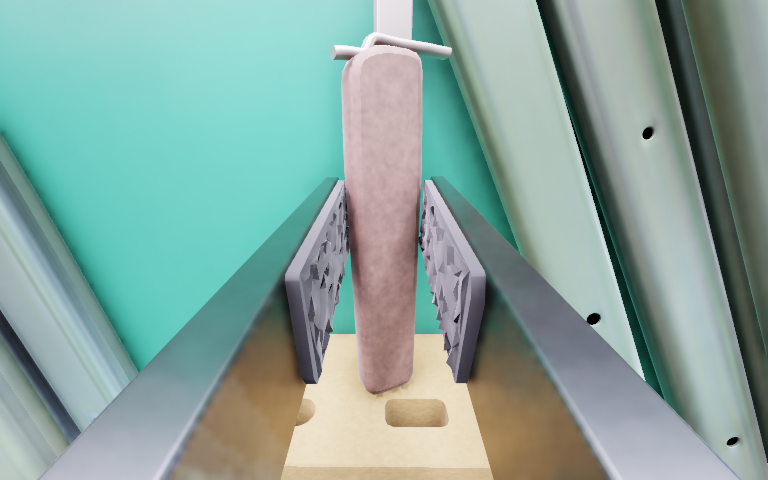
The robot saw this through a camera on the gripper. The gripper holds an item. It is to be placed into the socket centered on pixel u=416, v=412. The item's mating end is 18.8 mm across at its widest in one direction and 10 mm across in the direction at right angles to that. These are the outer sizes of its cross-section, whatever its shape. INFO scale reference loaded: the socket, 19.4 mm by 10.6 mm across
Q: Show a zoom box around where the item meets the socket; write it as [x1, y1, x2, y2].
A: [240, 210, 510, 480]
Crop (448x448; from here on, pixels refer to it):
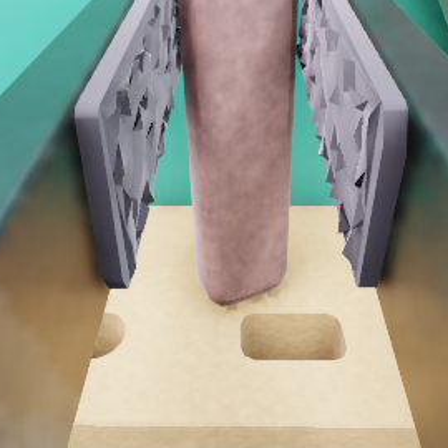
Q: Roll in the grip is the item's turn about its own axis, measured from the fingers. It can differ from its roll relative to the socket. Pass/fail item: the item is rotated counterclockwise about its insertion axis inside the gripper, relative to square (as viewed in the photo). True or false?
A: True
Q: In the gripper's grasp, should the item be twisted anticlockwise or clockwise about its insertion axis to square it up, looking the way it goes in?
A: Clockwise
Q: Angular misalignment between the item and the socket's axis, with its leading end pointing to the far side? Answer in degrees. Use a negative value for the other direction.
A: 0.5
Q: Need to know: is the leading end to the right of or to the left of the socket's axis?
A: left
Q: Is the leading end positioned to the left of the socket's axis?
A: yes
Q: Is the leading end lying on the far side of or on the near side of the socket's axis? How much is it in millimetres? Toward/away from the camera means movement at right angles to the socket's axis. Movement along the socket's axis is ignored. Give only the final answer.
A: far side, 11.5 mm
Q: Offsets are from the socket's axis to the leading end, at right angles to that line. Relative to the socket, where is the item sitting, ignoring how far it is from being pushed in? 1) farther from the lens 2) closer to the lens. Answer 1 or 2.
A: 1
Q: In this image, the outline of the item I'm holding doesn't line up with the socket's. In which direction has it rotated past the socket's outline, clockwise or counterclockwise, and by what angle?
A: Counterclockwise, 25.7°.
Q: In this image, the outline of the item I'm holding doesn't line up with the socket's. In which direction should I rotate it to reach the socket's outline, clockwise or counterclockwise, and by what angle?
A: Clockwise, 25.7°.
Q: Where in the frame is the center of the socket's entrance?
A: (292, 335)
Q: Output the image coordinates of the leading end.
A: (242, 287)
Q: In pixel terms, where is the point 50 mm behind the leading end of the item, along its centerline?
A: (241, 62)
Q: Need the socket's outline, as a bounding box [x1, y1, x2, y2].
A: [240, 313, 345, 360]
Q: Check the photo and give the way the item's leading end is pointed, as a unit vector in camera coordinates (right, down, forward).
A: [0.01, 0.97, 0.25]
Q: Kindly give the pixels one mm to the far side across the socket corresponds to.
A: 4.4
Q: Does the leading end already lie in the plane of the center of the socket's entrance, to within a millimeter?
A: yes
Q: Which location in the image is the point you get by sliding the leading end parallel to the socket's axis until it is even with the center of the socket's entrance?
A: (242, 288)
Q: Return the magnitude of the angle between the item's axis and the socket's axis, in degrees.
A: 0.5°
